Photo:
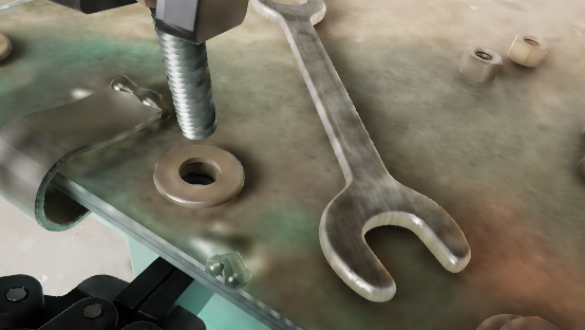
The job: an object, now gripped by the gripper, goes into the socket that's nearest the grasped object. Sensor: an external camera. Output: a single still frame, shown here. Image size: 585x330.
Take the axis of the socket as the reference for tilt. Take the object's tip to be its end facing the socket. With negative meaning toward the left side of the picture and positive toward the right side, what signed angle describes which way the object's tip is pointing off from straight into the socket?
+8°
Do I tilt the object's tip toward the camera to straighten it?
Yes.
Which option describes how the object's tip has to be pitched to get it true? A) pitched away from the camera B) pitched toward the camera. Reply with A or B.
B
